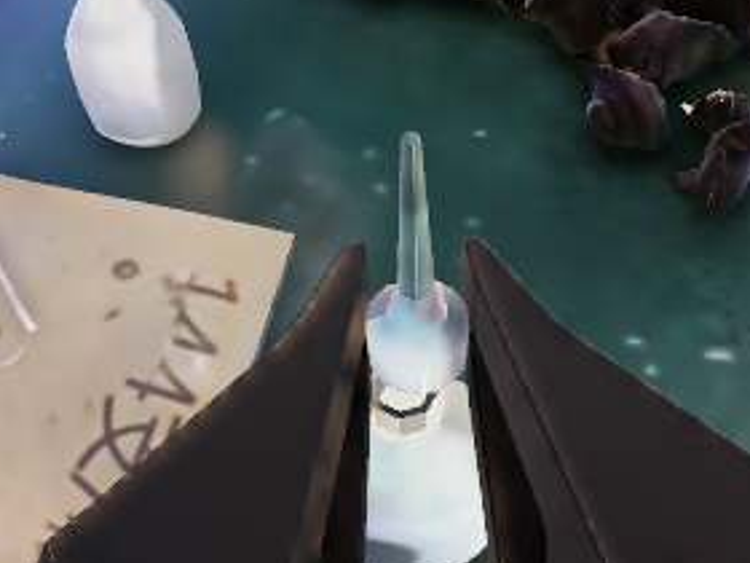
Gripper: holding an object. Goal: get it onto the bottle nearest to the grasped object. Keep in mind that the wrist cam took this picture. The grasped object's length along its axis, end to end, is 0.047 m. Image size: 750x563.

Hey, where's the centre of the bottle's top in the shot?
(402, 385)

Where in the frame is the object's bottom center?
(418, 352)

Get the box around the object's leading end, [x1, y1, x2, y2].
[367, 311, 468, 396]

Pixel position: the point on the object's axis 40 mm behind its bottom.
(411, 178)

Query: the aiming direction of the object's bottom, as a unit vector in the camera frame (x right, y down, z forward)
[0.05, 0.77, 0.64]

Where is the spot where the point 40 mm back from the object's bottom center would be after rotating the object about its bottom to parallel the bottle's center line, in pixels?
(420, 187)

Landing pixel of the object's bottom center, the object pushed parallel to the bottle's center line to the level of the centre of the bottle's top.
(417, 372)

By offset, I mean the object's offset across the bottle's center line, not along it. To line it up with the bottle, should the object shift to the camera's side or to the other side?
the camera's side

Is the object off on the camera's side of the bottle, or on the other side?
the other side

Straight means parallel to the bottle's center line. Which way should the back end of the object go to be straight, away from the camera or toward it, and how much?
Toward the camera, 2.0 degrees.

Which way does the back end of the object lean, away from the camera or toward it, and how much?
Away from the camera, 2.0 degrees.

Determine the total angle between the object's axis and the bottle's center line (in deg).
2.4°
